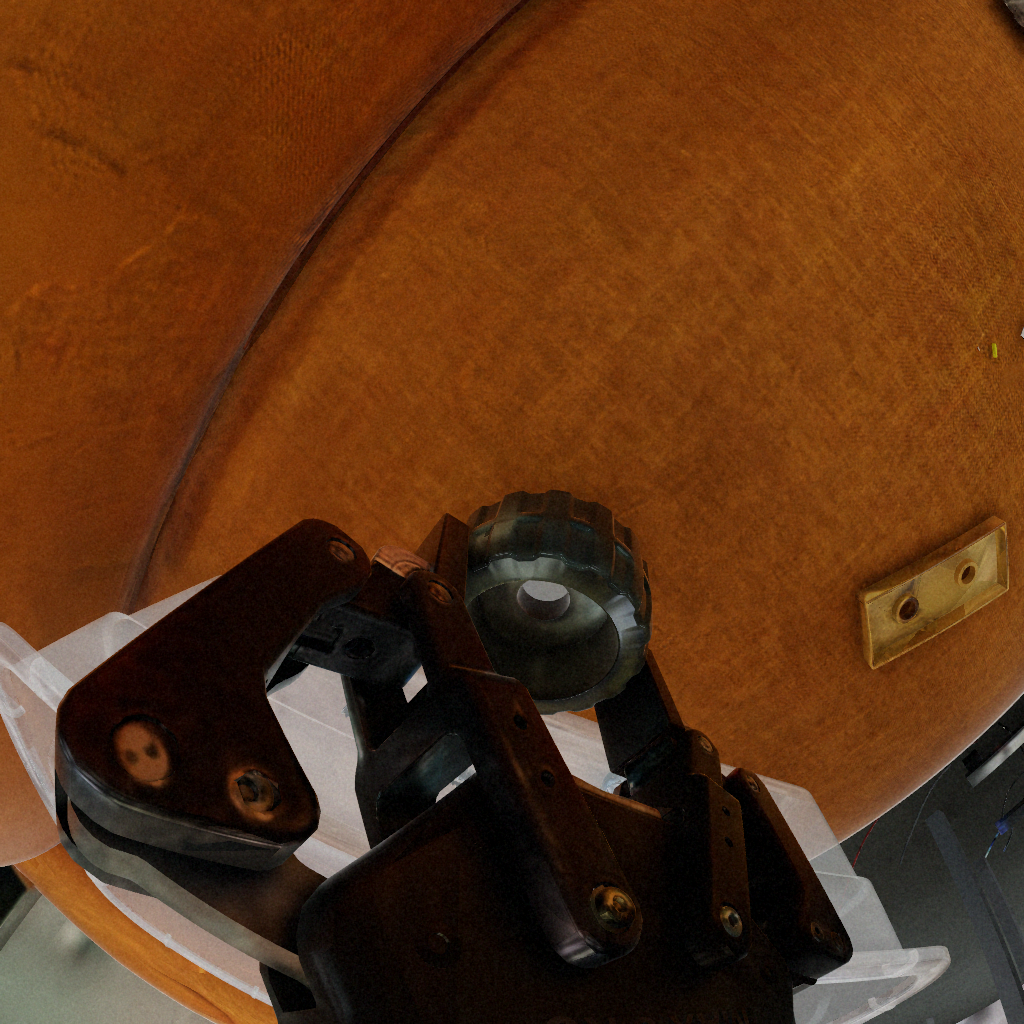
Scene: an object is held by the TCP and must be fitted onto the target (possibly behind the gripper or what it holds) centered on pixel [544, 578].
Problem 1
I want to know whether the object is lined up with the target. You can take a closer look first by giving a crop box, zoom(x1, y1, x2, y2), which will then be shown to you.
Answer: zoom(450, 440, 750, 740)
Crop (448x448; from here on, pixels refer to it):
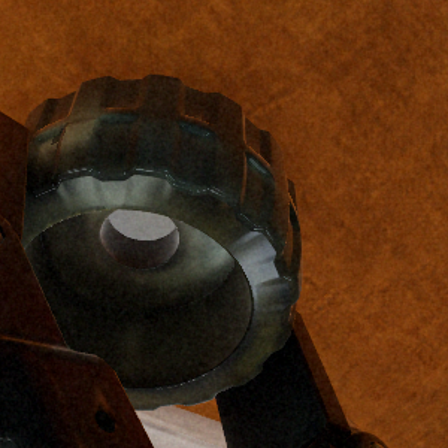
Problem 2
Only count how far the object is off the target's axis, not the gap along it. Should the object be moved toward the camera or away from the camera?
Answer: away from the camera
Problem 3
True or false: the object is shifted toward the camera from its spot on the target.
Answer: True
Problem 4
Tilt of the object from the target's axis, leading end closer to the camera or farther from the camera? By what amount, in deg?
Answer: 8° closer
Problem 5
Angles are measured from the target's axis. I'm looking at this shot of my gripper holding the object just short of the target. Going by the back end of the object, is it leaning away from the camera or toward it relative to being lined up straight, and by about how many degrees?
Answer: Away from the camera, 8°
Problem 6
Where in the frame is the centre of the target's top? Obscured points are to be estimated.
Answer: [141, 206]
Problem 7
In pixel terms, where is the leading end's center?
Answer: [143, 208]
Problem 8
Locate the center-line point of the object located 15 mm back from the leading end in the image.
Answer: [136, 255]
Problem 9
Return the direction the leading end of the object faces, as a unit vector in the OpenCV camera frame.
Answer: [0.14, -0.47, 0.87]
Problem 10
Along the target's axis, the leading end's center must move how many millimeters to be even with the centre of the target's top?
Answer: 5.9 mm
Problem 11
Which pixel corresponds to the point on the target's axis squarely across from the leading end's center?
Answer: [139, 219]
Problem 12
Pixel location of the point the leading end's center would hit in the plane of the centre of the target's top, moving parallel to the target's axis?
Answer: [145, 194]
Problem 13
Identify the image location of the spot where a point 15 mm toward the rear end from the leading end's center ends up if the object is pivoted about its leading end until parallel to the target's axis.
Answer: [138, 246]
